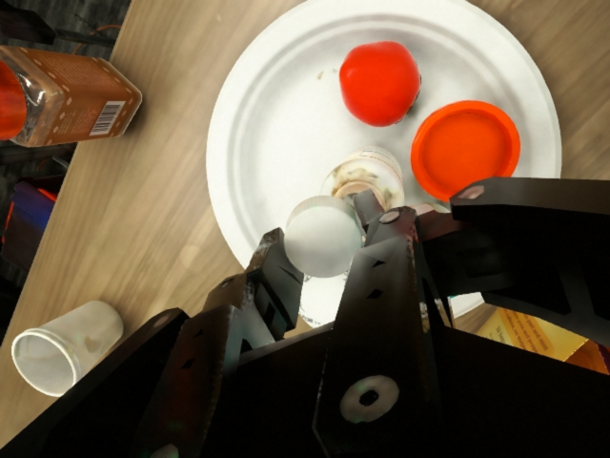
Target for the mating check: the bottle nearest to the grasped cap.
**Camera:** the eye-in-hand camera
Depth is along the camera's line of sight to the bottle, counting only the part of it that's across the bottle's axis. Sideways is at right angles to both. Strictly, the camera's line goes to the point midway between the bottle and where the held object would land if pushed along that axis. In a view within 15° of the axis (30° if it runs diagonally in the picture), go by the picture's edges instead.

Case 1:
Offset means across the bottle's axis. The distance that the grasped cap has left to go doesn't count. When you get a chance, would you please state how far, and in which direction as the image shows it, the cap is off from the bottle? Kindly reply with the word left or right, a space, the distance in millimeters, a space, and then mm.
left 8.4 mm
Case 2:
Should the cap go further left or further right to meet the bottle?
right
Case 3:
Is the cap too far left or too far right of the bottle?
left
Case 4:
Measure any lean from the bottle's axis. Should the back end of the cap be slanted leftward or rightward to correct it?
It should be slanted leftward.
